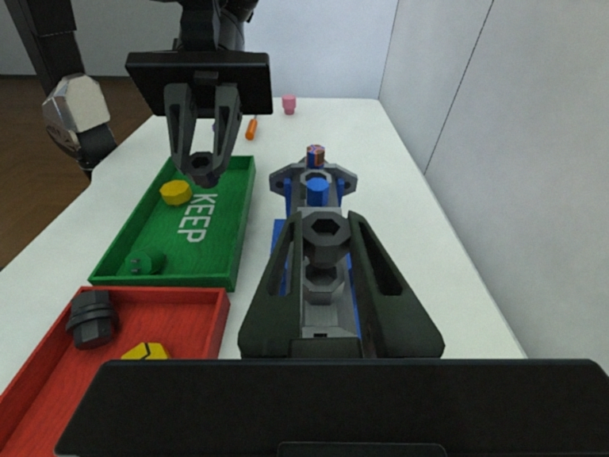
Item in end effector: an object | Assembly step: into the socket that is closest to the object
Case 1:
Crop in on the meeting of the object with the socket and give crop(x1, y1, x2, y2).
crop(280, 190, 380, 290)
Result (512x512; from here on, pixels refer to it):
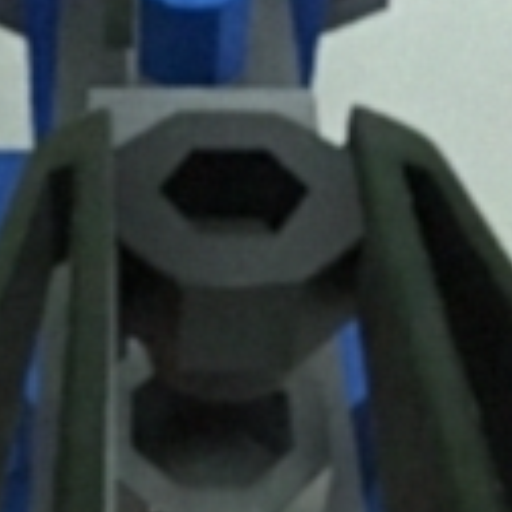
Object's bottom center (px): [222, 341]
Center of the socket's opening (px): [210, 419]
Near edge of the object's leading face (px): [216, 403]
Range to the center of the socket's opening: 14.6 cm

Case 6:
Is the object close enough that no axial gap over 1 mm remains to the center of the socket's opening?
No
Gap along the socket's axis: 13.5 mm
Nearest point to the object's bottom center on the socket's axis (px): [218, 343]
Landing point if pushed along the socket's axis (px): [215, 417]
